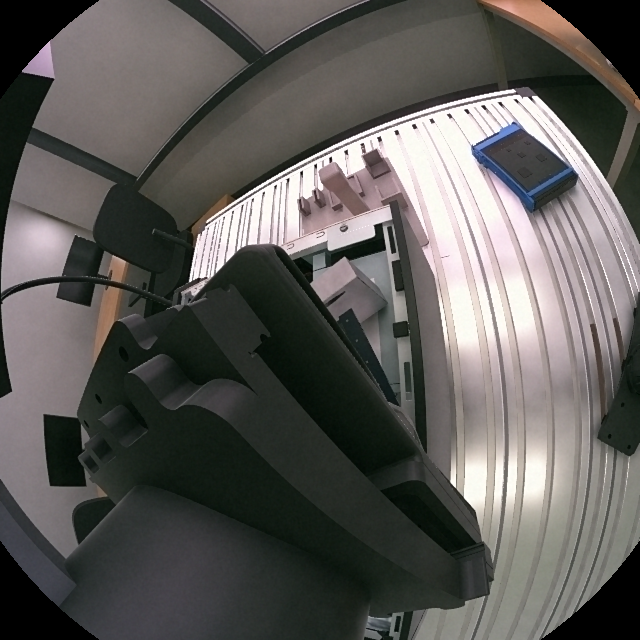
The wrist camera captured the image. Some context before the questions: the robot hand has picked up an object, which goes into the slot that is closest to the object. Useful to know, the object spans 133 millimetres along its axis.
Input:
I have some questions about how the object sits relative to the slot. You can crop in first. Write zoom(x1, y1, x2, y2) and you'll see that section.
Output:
zoom(260, 260, 360, 360)
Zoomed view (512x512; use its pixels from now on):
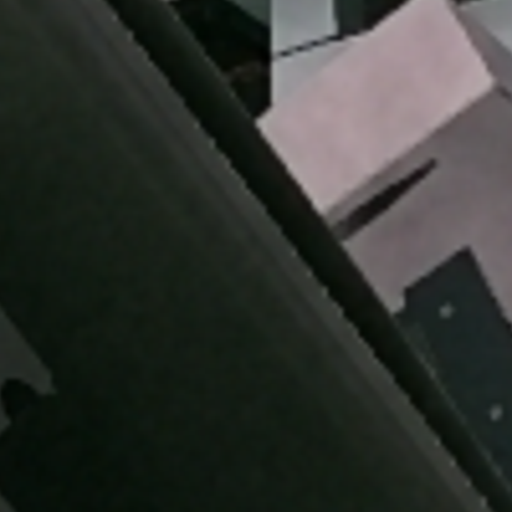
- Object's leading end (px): (373, 313)
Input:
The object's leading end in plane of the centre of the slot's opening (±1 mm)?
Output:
No
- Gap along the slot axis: 0.0109 m
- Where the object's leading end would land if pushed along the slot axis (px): (340, 244)
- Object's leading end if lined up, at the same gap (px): (374, 301)
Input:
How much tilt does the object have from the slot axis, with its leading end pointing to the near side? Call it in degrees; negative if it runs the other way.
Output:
0
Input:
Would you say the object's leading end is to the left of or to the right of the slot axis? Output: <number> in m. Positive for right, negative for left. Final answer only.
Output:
-0.0008
